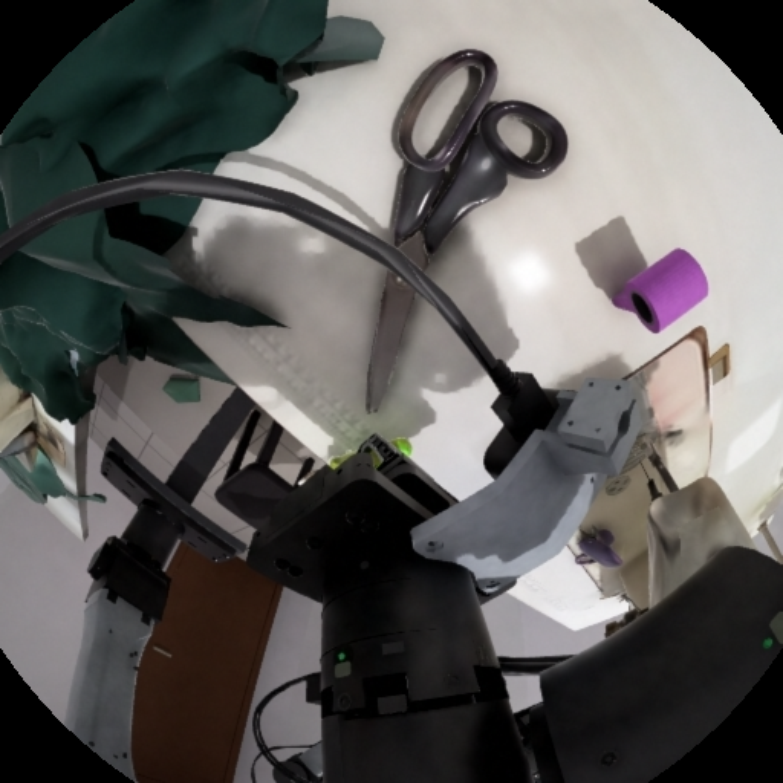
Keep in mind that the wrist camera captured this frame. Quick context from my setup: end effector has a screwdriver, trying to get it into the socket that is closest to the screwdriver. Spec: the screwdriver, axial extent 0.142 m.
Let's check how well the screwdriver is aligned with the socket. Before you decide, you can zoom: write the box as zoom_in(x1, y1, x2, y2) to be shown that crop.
zoom_in(220, 120, 700, 600)
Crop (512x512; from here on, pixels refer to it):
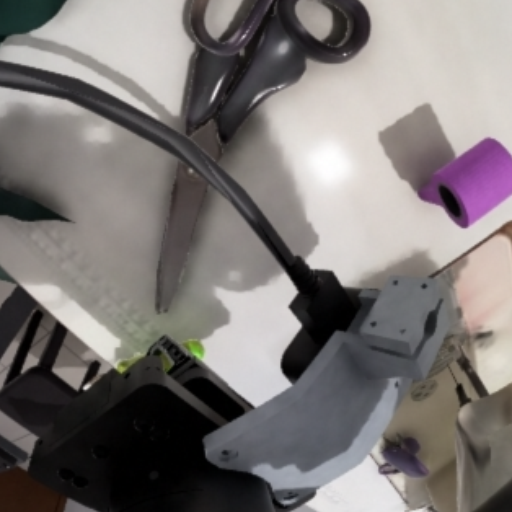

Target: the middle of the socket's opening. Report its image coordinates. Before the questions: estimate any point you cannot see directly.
[449, 201]

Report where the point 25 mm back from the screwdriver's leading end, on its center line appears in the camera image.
[169, 358]

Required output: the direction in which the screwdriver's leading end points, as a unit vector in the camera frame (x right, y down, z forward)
[0.68, -0.34, -0.65]

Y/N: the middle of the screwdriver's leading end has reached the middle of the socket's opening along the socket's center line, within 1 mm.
No

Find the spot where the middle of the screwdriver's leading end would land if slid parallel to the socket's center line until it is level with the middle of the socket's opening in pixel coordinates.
[444, 198]

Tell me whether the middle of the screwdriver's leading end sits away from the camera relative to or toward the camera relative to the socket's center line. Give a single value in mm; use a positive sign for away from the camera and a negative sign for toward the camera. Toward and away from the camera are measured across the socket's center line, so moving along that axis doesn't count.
+4.5

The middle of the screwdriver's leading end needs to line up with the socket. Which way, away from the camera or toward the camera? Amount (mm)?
4.5 mm toward

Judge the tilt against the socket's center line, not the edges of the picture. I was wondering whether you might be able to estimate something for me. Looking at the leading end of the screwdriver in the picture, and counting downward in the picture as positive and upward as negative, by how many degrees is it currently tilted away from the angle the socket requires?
+9°

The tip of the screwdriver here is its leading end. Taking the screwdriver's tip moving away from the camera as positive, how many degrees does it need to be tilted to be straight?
15°

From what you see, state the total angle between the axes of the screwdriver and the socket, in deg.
17
